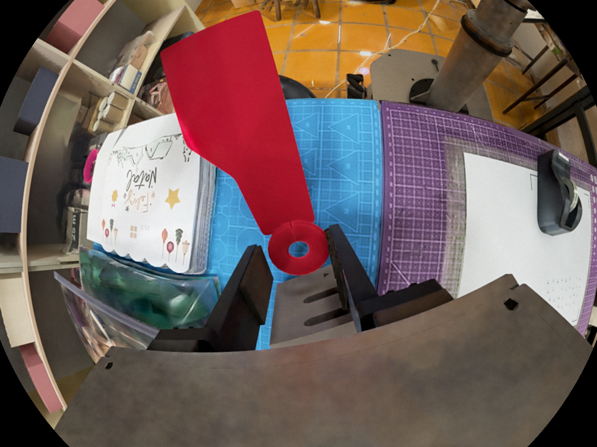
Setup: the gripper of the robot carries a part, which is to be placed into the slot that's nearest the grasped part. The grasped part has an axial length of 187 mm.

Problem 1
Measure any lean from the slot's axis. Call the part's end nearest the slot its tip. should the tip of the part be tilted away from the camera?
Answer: yes

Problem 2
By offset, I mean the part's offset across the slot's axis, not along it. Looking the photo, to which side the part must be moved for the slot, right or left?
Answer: Right

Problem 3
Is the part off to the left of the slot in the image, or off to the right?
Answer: It's off to the left.

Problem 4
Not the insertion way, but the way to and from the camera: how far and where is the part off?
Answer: 2.7 mm too close to the camera
